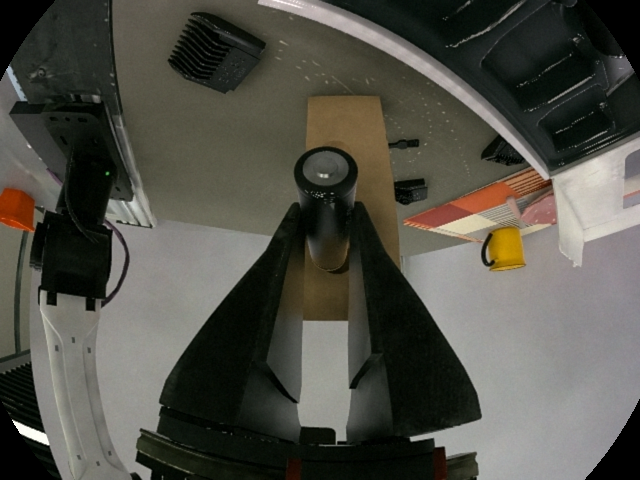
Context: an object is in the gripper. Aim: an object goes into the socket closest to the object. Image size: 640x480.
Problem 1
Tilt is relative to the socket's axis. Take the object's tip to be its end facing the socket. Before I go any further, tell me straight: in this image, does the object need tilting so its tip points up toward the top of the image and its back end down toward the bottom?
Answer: Yes
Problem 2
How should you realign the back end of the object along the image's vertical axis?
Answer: Tilt it down
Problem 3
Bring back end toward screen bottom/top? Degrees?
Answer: Toward screen bottom, 9°
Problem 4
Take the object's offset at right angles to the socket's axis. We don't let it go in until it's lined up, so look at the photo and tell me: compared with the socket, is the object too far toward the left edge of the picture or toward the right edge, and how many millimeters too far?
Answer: Toward the left edge, 4.3 mm
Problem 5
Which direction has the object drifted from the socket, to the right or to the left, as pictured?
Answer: It has drifted to the left.
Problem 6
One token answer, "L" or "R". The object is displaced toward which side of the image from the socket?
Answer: L
